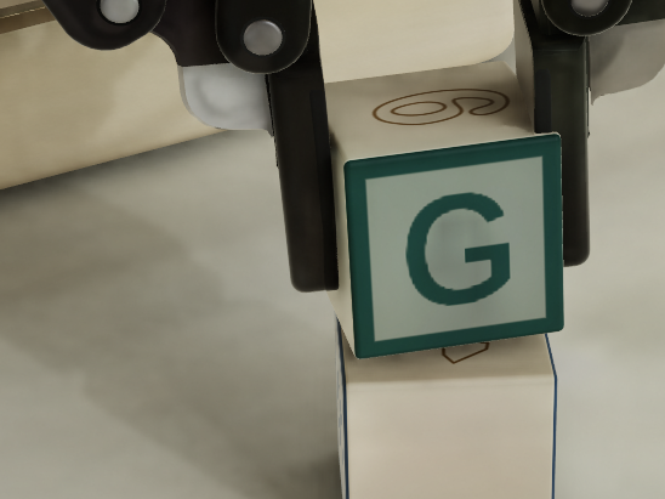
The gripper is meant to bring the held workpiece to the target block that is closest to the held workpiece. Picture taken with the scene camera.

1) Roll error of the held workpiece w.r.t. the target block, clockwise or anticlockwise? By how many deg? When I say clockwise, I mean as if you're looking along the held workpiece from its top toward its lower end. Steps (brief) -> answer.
Across its lower end, its midline runs from (334, 316) to (538, 288)
Matched to the target block, that would run from (333, 309) to (541, 294)
So it's rolled about 8° anticlockwise
Answer: 8 deg anticlockwise
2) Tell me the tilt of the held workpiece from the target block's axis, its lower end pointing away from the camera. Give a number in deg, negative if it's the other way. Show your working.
Lower end at (437, 302)
20 mm back along its center line: (431, 173)
If it were straight, that would be at (436, 178)
The difference has a component of 4.5 px further from the camera
At about 3.3 px/mm, that's 4.5 / 3.3 = 1.4 mm
Its top leans asin(1.4 / 20) = 4° that way, so its lower end points nearer to the camera
Answer: -4
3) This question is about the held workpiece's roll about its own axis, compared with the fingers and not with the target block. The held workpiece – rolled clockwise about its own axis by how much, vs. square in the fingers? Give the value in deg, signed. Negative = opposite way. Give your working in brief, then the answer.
Across its lower end, its midline runs from (334, 316) to (538, 288)
Square in the fingers, that would run from (333, 309) to (541, 294)
So it's rolled about 9° anticlockwise
Answer: -9
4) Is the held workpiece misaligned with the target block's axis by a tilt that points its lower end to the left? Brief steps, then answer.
Lower end at (437, 302)
20 mm back along its center line: (431, 173)
If it were straight, that would be at (436, 178)
The difference has a component of 5.2 px to the left
At about 7.17 px/mm, that's 5.2 / 7.17 = 0.7 mm
Its top leans asin(0.7 / 20) = 2° that way, so its lower end points to the right
Answer: no
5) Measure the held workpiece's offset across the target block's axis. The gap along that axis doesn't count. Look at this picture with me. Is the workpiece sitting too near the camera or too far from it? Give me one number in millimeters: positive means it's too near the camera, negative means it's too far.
-1.9 mm
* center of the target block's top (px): (441, 326)
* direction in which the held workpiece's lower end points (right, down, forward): [0.07, 0.89, 0.45]
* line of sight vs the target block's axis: 59 deg
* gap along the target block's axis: 2.9 mm
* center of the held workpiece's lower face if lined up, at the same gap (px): (441, 308)
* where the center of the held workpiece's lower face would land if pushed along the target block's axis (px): (437, 319)
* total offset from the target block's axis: 2.0 mm
